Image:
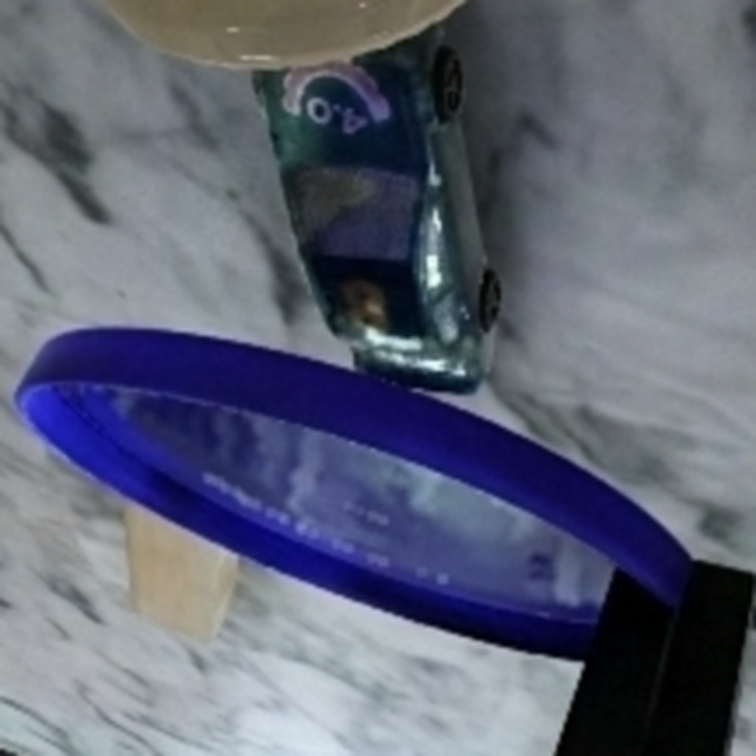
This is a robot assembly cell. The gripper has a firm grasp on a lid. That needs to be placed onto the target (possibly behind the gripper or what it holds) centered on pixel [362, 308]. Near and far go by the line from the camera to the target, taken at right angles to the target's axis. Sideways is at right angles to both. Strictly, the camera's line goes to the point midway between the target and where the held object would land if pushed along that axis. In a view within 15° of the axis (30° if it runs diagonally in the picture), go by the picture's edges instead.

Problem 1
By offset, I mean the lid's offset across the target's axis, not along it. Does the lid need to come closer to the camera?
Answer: Yes.
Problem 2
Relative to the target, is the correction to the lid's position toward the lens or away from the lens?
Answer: Toward the lens
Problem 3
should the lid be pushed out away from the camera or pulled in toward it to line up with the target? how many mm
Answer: pulled in toward the camera, 2.1 mm
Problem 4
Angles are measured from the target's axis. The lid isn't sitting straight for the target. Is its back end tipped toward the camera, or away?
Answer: Away
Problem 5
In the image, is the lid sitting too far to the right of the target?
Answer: Yes
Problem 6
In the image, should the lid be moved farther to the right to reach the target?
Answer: No
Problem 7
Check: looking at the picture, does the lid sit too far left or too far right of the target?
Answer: Too far right
